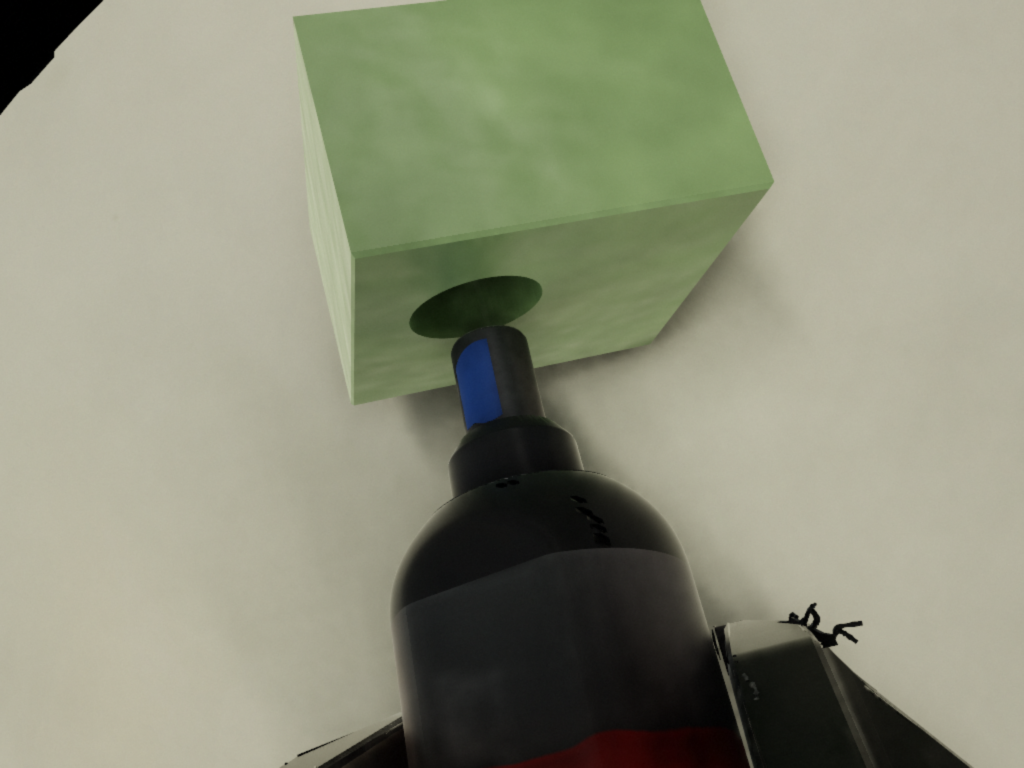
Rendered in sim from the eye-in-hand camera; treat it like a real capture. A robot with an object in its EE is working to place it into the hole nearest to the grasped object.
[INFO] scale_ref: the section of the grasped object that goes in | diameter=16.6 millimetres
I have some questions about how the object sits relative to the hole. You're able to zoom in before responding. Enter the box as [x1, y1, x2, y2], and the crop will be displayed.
[230, 140, 830, 740]
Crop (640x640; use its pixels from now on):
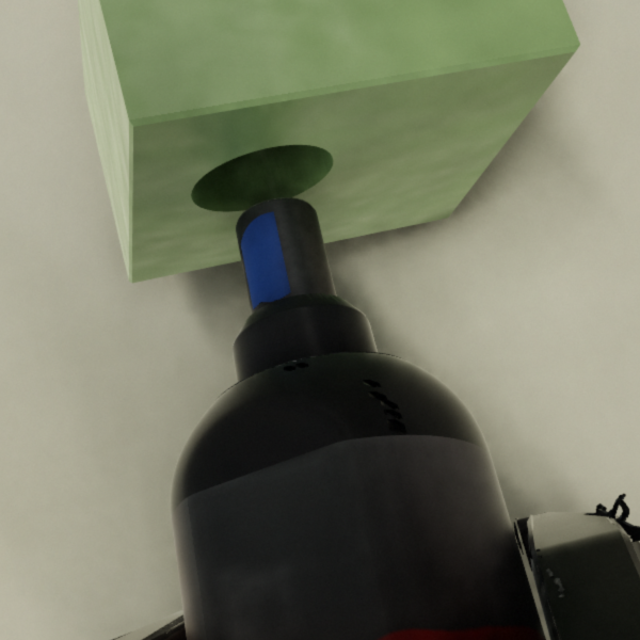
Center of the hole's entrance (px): (262, 180)
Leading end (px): (275, 219)
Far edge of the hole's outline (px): (270, 205)
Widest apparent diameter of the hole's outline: 146 px
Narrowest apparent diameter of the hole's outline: 56 px
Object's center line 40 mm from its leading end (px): (343, 534)
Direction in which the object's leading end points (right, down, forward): [-0.19, -0.85, 0.49]
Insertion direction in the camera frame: [-0.27, -0.92, 0.30]
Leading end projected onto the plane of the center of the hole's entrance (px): (269, 198)
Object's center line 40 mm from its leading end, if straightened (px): (367, 539)
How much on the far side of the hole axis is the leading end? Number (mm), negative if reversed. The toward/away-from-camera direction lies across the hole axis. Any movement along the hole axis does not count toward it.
6.6
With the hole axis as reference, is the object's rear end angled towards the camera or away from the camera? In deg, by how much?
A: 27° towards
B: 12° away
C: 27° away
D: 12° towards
D
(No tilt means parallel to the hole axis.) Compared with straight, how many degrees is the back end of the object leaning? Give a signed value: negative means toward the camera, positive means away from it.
-12°
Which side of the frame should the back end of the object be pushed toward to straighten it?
Right
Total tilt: 13°
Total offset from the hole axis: 6.6 mm
